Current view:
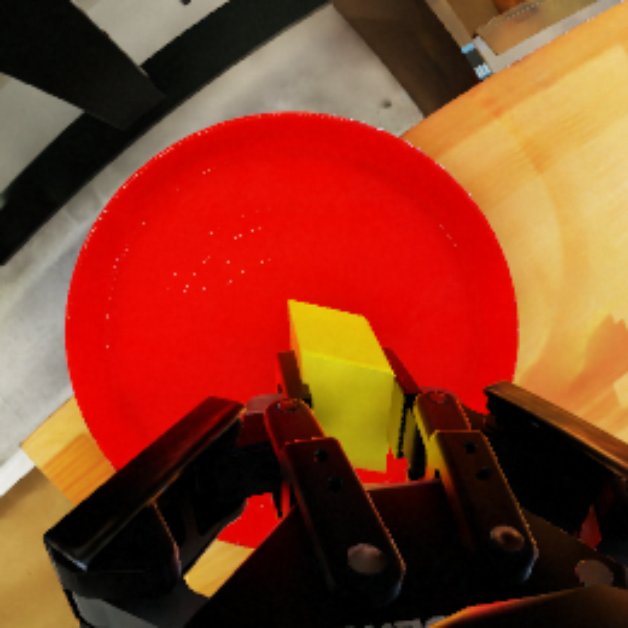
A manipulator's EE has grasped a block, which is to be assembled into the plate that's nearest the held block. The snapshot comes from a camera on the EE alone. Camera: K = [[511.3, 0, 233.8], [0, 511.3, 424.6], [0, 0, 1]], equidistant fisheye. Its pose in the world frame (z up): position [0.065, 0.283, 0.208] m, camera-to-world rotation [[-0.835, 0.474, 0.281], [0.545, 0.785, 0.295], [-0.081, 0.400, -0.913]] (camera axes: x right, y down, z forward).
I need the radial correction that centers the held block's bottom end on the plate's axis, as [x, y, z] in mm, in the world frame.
[11.8, -4.2, 0.0]

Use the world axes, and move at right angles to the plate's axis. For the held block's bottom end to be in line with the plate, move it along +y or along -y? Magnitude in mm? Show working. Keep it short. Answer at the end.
Move right ≈ -12.5 mm, along [-0.95, 0.31, 0.00]
Move farther from the camera ≈ -0.3 mm, along [0.31, 0.95, 0.00]
y: -12.5 × 0.31 + -0.3 × 0.95 = -4.2 mm
So: -y, 4.2 mm

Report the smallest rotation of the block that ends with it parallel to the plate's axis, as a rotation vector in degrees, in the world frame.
[13, -3, 0]

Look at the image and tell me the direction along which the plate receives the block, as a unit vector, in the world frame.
[0.00, 0.00, -1.00]

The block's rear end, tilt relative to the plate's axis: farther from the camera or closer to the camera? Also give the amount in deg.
farther, 14 degrees

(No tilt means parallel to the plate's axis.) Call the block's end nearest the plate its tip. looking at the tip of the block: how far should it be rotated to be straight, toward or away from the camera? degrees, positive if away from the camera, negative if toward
+14°

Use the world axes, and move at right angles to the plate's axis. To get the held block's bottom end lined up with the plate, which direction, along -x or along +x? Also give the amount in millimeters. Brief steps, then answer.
Move right ≈ -12.5 mm, along [-0.95, 0.31, 0.00]
Move farther from the camera ≈ -0.3 mm, along [0.31, 0.95, 0.00]
x: -12.5 × -0.95 + -0.3 × 0.31 = 11.8 mm
So: +x, 11.8 mm
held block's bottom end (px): (328, 355)
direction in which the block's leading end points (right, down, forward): [0.00, -0.59, 0.80]

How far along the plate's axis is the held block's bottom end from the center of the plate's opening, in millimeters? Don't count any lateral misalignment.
Hard to tell at this size: about 0 to 11 mm. A closer look would help.
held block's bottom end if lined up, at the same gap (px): (295, 362)
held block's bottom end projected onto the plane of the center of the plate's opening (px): (326, 351)
